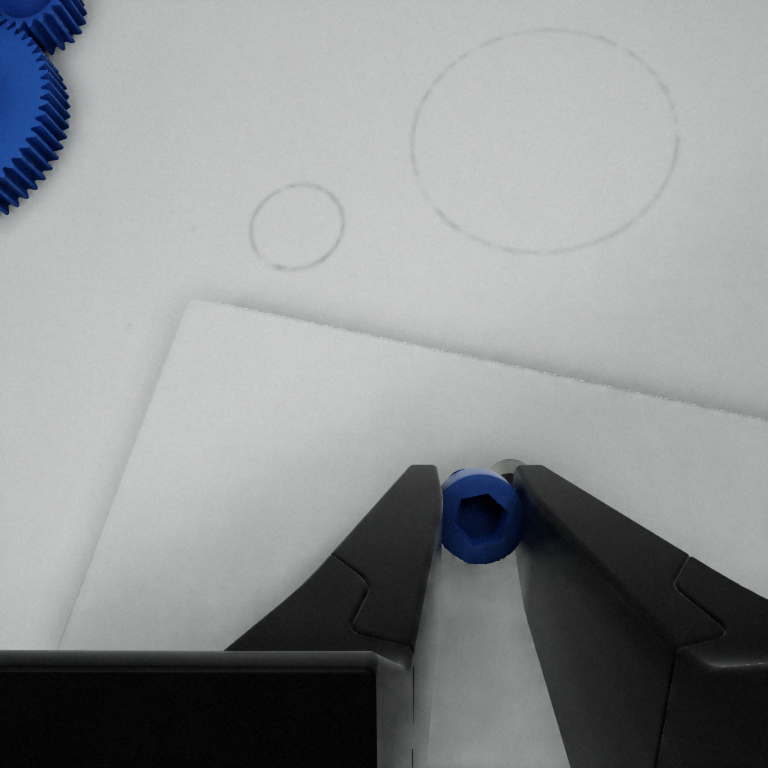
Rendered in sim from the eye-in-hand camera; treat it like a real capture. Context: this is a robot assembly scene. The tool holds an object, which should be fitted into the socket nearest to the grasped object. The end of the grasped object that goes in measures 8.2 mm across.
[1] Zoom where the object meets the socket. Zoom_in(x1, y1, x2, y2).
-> zoom_in(390, 370, 600, 580)
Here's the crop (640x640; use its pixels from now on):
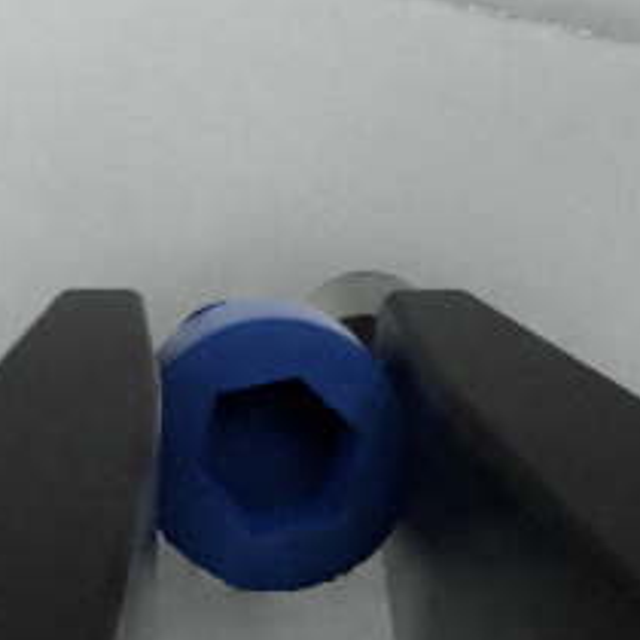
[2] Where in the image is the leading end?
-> [232, 368]
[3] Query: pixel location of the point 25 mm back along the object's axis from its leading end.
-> [268, 441]
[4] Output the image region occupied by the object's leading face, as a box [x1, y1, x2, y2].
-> [163, 299, 302, 438]
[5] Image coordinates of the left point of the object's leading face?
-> [161, 371]
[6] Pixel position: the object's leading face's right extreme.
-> [303, 366]
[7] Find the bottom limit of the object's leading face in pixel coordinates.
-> [233, 439]
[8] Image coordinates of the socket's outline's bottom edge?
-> [371, 420]
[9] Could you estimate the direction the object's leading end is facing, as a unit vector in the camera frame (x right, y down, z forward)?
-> [0.04, 0.01, 1.00]
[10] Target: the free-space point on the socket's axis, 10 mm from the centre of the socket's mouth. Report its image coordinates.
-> [370, 315]
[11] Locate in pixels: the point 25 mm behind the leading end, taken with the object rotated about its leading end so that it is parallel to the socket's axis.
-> [210, 285]
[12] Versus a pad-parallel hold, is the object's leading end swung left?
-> no
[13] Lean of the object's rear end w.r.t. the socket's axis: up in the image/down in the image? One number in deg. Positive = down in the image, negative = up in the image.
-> 17
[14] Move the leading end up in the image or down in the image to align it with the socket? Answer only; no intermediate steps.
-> up
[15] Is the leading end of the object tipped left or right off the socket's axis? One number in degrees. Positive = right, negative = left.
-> -6
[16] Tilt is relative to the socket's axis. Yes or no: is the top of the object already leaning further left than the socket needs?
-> no
